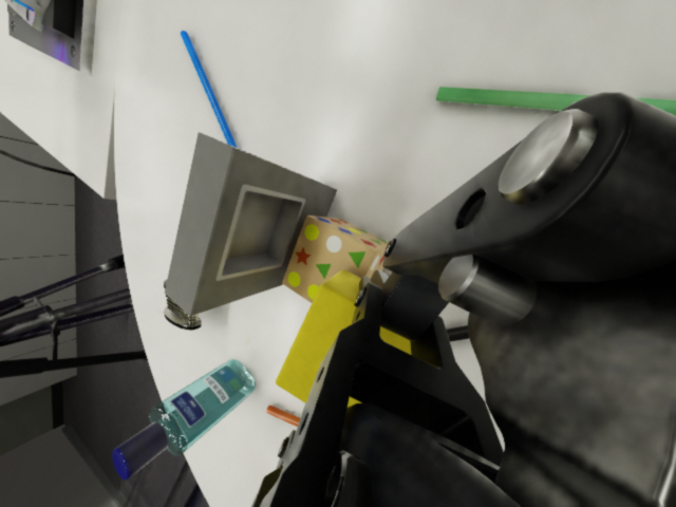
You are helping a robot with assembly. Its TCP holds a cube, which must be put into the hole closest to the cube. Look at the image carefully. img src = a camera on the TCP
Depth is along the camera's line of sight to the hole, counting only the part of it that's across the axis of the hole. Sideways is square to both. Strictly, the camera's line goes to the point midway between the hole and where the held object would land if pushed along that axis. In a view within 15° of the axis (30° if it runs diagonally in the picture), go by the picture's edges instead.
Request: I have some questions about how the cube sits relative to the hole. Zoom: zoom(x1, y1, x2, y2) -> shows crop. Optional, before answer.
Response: zoom(100, 140, 450, 490)
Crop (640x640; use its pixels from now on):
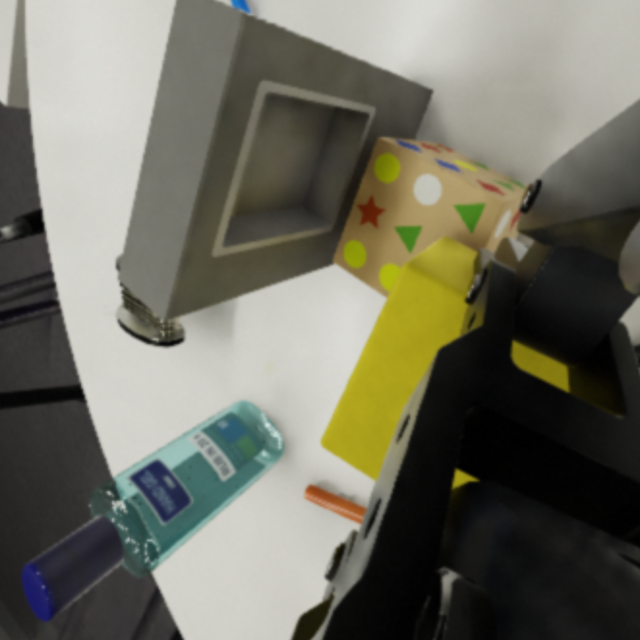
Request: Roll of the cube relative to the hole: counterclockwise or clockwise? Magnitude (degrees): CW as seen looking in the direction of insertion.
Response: 7.7 degrees clockwise
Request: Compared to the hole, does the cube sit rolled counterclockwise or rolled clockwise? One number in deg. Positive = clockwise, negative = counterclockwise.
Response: 7.7
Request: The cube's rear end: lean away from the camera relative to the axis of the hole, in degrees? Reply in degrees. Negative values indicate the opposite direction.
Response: 9.8
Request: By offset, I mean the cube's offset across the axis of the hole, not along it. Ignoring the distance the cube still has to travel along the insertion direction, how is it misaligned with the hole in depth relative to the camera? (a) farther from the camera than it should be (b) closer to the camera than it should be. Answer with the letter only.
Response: b
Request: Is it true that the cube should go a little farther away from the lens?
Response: Yes
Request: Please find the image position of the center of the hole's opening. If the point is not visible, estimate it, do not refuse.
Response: [304, 172]
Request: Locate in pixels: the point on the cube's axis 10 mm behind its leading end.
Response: [422, 338]
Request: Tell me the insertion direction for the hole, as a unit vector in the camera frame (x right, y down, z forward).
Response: [-0.83, -0.46, 0.33]
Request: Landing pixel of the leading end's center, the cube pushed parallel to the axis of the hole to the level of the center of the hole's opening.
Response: [258, 228]
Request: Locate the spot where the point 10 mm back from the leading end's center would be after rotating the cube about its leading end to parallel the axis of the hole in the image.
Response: [420, 340]
